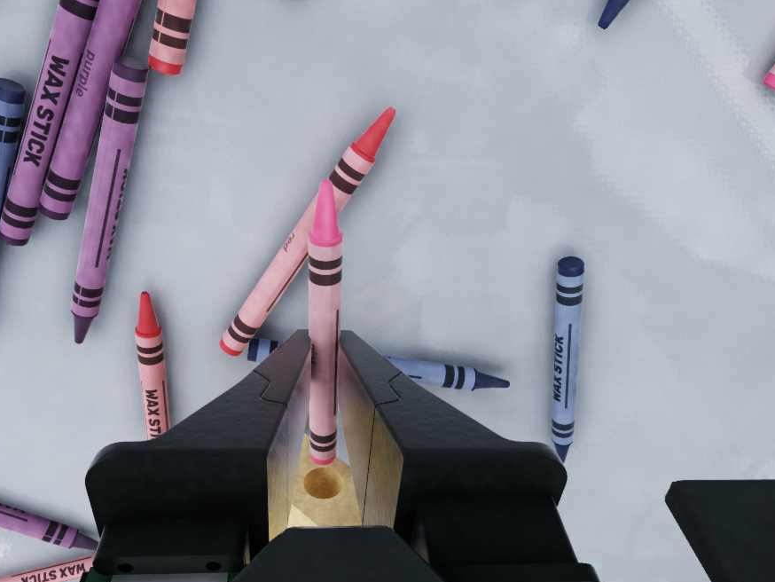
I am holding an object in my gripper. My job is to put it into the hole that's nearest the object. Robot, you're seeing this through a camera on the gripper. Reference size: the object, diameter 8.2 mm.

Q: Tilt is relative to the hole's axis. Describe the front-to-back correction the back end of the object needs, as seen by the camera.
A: Leaning away from the camera
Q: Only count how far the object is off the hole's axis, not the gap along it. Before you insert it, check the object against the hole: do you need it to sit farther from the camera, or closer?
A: Closer
